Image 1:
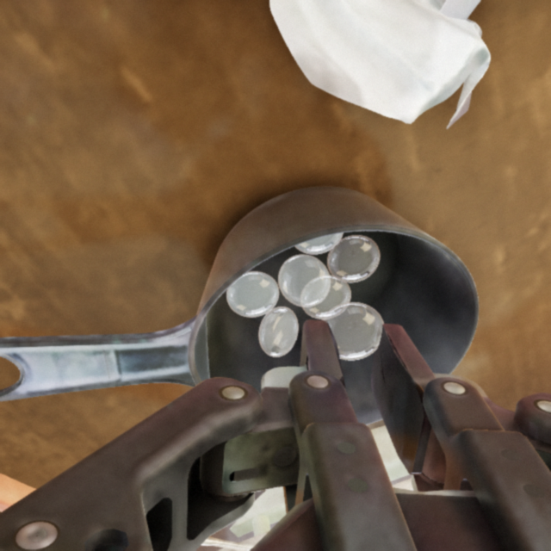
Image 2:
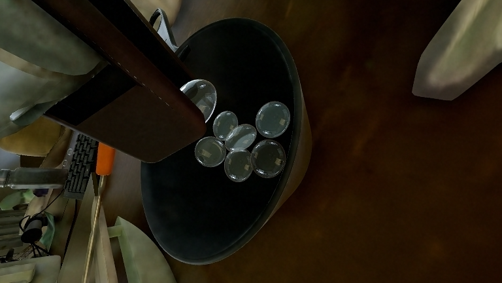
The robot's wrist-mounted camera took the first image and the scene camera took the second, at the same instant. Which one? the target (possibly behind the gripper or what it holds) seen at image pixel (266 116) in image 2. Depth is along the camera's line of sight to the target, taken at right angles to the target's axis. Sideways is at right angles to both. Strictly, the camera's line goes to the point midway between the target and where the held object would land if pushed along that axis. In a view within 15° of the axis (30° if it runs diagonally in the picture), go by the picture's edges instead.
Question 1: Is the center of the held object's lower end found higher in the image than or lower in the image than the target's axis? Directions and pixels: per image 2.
lower
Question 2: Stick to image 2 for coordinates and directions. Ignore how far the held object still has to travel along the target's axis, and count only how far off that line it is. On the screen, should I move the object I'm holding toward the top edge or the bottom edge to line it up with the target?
top
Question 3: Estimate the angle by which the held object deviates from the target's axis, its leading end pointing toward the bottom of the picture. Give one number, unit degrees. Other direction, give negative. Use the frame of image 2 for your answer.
+10
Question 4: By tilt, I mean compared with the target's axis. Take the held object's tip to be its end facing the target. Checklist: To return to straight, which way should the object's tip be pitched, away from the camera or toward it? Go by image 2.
The tip should be pitched 5° away from the camera.
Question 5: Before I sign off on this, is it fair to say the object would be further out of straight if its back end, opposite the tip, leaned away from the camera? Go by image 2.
Yes
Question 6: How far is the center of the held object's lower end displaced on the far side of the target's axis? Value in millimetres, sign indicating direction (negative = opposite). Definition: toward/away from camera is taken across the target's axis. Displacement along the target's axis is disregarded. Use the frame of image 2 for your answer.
+1.6
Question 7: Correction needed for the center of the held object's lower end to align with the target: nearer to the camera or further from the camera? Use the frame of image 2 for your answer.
nearer
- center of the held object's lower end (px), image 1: [350, 324]
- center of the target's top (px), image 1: [320, 238]
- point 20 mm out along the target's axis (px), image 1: [334, 274]
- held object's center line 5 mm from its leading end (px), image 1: [352, 334]
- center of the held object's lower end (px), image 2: [201, 111]
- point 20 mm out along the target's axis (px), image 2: [239, 100]
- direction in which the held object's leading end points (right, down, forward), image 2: [0.57, 0.37, 0.73]
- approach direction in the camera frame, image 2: [0.60, 0.19, 0.78]
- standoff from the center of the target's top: 32.8 mm
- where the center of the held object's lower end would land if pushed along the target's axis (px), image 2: [255, 132]
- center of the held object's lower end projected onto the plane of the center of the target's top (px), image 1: [324, 261]
